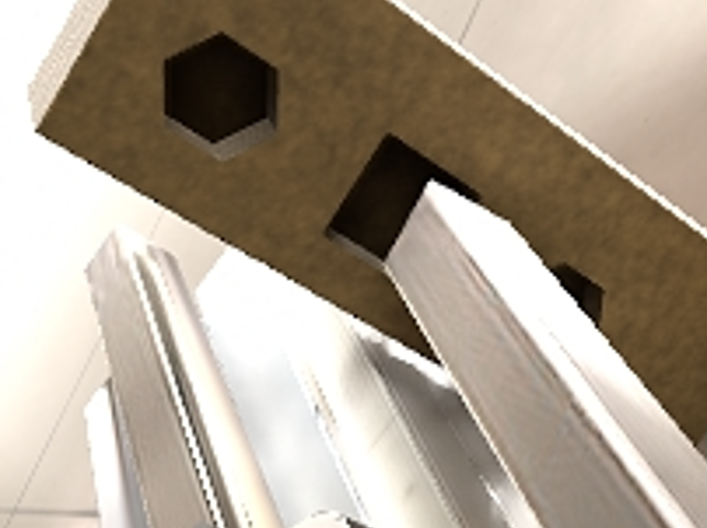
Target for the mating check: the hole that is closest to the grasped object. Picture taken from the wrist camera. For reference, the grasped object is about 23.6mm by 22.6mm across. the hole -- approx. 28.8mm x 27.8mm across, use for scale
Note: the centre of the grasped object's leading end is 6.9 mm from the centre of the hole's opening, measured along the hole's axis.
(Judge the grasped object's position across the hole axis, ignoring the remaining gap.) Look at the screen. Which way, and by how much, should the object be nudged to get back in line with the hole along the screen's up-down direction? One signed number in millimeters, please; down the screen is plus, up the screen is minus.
-6 mm
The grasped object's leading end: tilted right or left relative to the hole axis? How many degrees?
1.4° right
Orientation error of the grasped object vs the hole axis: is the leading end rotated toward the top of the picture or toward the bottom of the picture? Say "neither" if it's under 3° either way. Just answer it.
neither
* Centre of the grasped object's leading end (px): (447, 245)
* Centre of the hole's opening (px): (403, 215)
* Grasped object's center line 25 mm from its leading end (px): (473, 281)
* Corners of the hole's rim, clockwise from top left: (387, 131), (483, 196), (418, 293), (321, 234)
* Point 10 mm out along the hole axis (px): (413, 228)
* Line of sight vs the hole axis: 21.8°
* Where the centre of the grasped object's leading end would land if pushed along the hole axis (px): (440, 235)
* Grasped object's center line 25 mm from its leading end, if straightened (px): (475, 281)
